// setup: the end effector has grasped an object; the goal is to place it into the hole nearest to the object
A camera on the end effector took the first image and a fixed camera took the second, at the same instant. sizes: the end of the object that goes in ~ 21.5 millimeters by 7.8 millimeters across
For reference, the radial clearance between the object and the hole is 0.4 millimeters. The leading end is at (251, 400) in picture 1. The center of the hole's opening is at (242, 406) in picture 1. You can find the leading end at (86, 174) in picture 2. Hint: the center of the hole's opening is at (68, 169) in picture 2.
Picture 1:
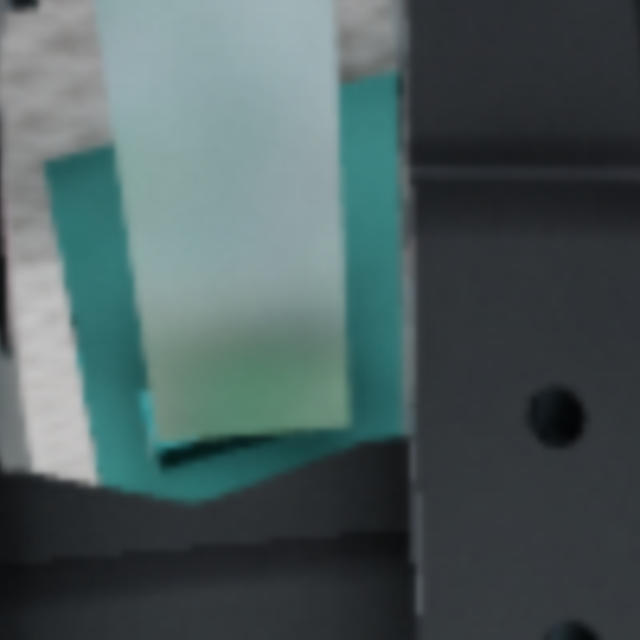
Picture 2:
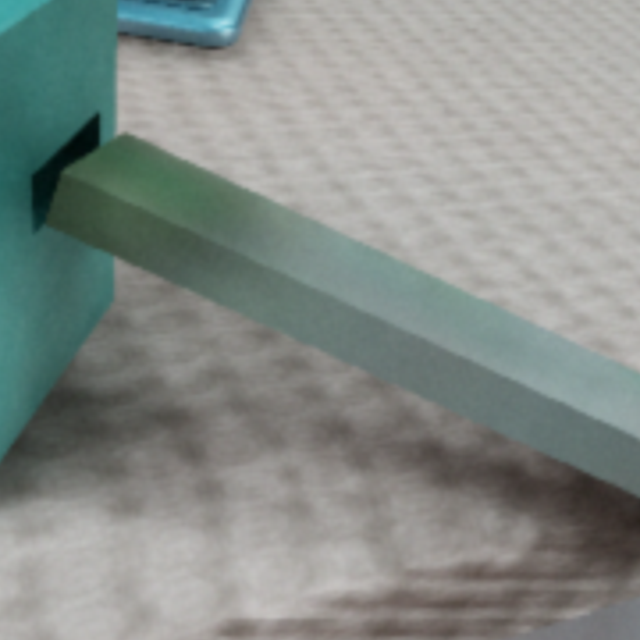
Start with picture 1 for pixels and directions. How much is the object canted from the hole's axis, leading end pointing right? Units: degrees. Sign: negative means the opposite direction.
1

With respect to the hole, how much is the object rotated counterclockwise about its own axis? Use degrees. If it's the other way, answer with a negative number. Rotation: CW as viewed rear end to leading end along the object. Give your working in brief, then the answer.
Across its leading end, its midline runs from (156, 409) to (346, 392)
Matched to the hole, that would run from (158, 425) to (343, 376)
So it's rolled about 10° clockwise
Final answer: -10

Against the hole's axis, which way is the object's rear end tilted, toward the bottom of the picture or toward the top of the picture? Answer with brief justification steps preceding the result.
Leading end at (251, 400)
50 mm back along its center line: (228, 146)
If it were straight, that would be at (237, 262)
The difference has a component of 120.7 px toward the top of the picture
At about 10.63 px/mm, that's 120.7 / 10.63 = 11.4 mm
Its rear end leans asin(11.4 / 50) = 13° that way, so its leading end points toward the bottom of the picture
Final answer: up
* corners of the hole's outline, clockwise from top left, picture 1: (139, 393), (327, 341), (346, 419), (154, 473)
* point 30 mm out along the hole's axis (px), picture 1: (233, 331)
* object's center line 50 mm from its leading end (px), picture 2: (420, 329)
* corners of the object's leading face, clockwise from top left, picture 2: (61, 171), (123, 130), (107, 177), (44, 224)
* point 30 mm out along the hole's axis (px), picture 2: (282, 217)
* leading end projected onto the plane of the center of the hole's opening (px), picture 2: (65, 169)
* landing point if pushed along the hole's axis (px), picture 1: (252, 407)
